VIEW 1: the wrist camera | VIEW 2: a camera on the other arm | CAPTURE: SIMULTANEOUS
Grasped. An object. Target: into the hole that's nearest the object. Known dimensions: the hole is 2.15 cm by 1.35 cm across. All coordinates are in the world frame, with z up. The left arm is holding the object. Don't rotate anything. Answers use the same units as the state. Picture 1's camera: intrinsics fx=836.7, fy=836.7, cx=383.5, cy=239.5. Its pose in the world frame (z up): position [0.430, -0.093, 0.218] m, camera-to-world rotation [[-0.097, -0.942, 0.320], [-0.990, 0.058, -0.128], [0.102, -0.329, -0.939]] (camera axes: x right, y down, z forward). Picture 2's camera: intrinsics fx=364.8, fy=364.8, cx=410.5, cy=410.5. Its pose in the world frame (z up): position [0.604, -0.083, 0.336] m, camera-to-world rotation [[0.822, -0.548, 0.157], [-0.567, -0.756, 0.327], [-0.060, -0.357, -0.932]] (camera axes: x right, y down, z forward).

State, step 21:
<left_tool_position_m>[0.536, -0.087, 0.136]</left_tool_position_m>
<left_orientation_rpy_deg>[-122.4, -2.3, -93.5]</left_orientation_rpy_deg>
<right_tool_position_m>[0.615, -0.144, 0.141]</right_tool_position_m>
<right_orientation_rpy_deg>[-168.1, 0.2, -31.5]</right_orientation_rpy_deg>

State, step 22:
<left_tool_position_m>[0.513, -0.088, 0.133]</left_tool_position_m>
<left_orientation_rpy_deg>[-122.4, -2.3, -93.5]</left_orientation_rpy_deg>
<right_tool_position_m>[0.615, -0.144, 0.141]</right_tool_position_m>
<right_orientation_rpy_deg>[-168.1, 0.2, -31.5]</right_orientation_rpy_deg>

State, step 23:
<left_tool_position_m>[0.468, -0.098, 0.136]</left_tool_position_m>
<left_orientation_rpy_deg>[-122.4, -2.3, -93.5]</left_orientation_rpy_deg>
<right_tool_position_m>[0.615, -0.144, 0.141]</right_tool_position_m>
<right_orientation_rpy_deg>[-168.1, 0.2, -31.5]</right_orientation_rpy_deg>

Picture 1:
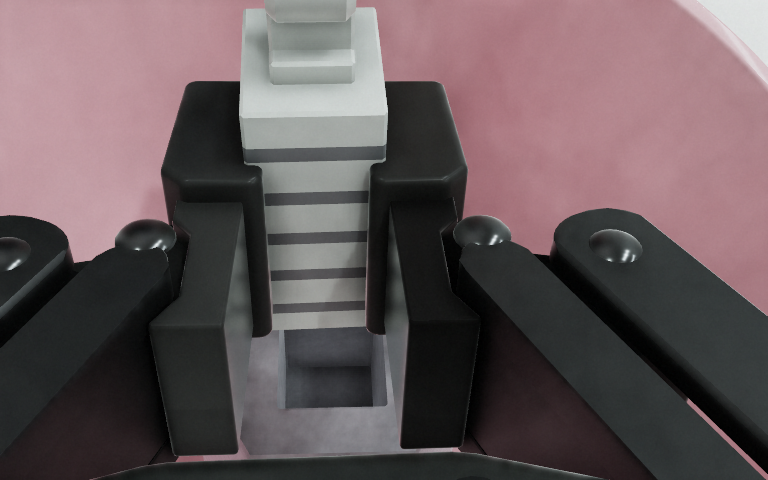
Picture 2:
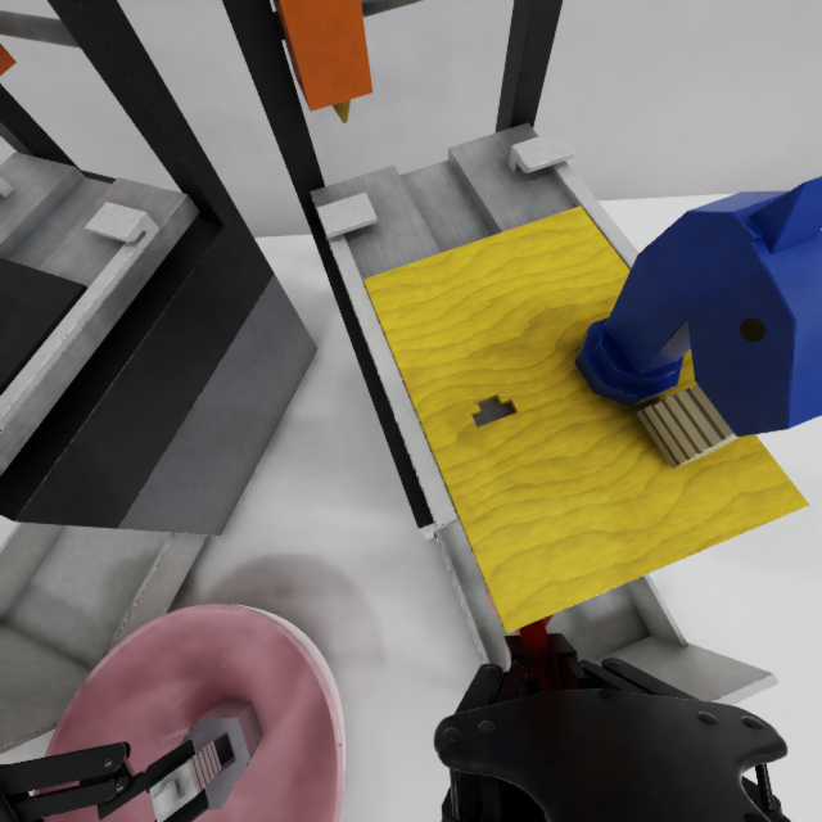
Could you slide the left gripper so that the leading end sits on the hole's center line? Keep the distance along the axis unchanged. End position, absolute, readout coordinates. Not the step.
[0.470, -0.100, 0.135]
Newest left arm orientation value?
[-122.4, -2.3, -93.5]
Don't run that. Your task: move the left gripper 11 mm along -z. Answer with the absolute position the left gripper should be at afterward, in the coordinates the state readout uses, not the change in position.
[0.468, -0.098, 0.125]
